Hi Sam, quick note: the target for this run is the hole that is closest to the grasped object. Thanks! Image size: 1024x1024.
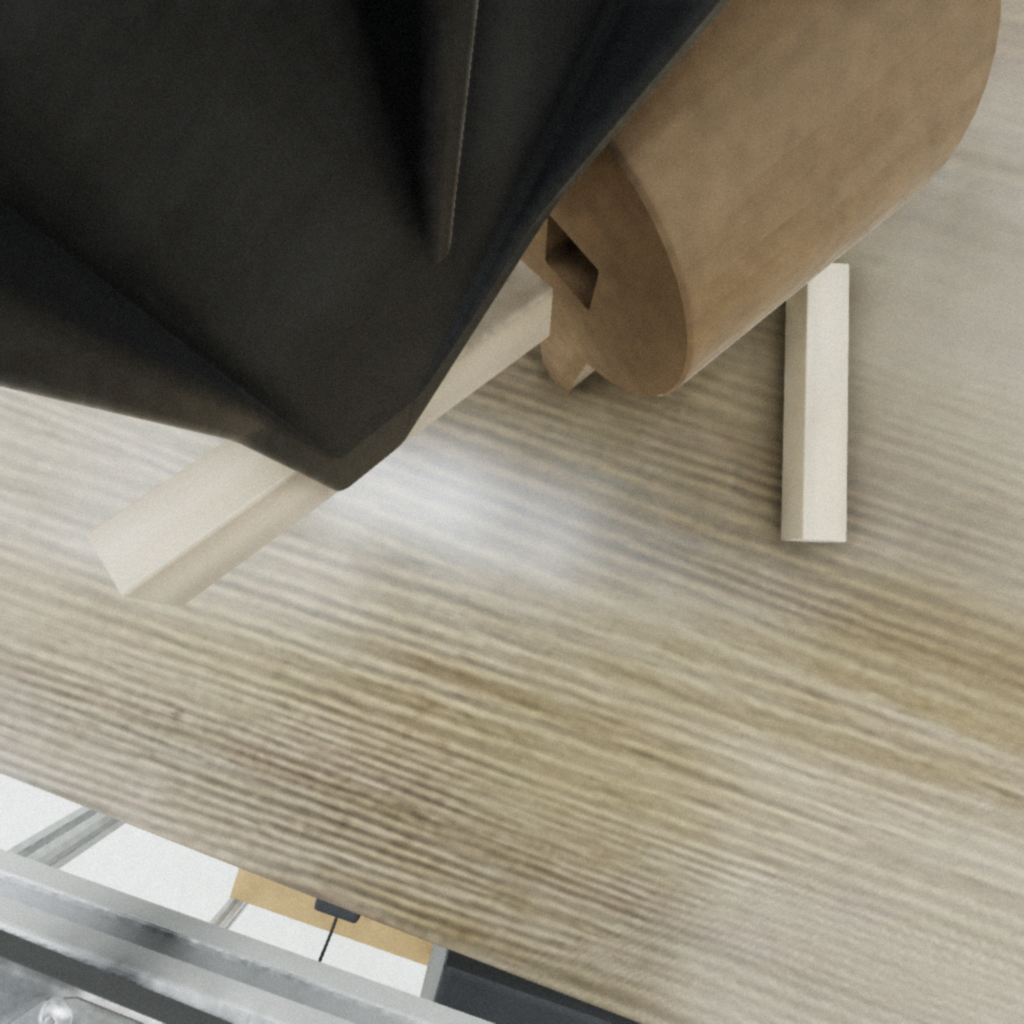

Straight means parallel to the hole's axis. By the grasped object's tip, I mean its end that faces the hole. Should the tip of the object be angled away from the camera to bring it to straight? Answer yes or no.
no

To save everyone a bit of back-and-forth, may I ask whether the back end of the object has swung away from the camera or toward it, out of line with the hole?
Toward

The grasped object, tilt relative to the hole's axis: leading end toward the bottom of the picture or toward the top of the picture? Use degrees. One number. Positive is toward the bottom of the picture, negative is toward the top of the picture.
3

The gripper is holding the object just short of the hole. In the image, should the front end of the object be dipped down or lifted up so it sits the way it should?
up

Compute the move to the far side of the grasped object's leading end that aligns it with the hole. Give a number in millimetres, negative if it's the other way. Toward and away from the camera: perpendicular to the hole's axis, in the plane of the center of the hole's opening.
-0.5

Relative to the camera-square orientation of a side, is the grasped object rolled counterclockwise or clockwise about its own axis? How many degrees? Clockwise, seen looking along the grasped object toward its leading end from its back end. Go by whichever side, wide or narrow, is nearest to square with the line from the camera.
35° counterclockwise

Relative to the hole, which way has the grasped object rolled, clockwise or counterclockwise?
counterclockwise

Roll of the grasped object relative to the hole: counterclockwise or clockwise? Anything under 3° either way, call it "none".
counterclockwise

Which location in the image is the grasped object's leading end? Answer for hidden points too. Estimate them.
x=530, y=294

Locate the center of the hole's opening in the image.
x=569, y=265

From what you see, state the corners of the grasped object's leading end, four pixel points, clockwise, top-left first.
x=508, y=247, x=554, y=288, x=550, y=336, x=509, y=299

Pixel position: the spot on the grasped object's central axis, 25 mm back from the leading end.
x=402, y=384

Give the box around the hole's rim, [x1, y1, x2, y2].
[545, 212, 599, 311]

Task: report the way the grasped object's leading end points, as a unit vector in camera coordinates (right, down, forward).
[0.76, -0.62, 0.20]

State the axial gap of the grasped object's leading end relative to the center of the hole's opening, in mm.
7.6

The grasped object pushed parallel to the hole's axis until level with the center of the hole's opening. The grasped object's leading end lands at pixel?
x=567, y=264
